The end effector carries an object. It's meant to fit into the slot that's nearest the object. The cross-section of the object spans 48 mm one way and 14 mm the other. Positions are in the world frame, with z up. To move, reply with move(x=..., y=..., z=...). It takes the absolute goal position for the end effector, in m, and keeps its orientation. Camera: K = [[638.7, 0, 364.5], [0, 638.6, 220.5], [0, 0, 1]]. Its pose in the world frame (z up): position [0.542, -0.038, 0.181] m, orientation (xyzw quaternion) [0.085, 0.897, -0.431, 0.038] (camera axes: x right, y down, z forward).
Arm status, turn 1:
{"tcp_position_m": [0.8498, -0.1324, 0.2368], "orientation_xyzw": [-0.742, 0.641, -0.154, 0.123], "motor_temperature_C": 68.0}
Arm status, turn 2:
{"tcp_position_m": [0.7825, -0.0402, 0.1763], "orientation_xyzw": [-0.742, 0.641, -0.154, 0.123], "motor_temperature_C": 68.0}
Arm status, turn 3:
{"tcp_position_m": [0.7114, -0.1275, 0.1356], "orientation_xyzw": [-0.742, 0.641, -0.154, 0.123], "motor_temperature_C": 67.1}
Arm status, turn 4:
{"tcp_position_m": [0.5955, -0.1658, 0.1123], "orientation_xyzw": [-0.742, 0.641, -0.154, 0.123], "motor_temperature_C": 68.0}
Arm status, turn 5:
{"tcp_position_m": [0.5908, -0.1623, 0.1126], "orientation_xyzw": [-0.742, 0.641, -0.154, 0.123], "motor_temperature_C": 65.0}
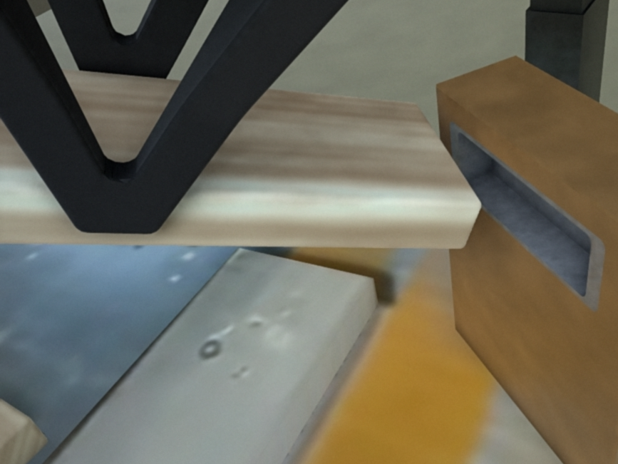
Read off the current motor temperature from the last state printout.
65.0 C
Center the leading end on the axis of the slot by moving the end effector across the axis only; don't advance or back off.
move(x=0.5847, y=-0.1436, z=0.1087)
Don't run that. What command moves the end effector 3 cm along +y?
move(x=0.5908, y=-0.1323, z=0.1126)
